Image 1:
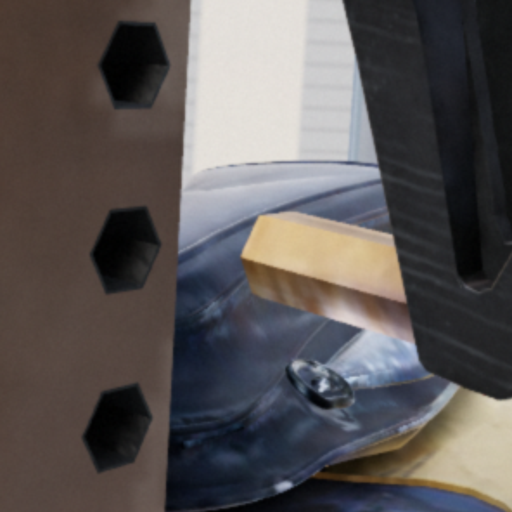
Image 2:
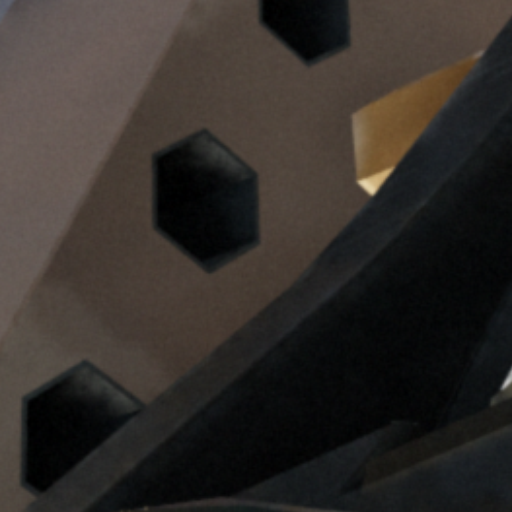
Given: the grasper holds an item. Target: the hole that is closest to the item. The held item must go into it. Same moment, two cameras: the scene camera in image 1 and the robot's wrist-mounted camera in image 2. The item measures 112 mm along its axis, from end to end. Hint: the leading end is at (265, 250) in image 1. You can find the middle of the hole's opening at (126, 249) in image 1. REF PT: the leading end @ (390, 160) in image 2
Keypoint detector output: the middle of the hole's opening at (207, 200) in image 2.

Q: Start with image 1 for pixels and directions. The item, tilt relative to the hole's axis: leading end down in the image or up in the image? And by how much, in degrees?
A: up, 2°
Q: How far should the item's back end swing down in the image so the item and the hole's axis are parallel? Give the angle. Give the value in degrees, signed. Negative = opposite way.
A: -2
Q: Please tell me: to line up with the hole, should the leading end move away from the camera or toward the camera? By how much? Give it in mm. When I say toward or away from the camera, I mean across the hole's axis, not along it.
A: away, 1.4 mm
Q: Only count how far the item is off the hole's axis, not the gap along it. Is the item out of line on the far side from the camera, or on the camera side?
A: On the camera side, 1.4 mm.
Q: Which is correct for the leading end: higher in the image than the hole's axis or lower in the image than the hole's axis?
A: higher
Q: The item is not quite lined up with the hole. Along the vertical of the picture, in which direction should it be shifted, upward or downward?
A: Downward
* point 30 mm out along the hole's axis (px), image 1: (300, 291)
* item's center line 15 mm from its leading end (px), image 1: (366, 277)
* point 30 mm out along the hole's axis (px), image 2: (452, 99)
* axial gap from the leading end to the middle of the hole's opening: 24.5 mm
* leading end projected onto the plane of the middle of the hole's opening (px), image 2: (192, 239)
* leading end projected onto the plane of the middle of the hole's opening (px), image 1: (125, 220)
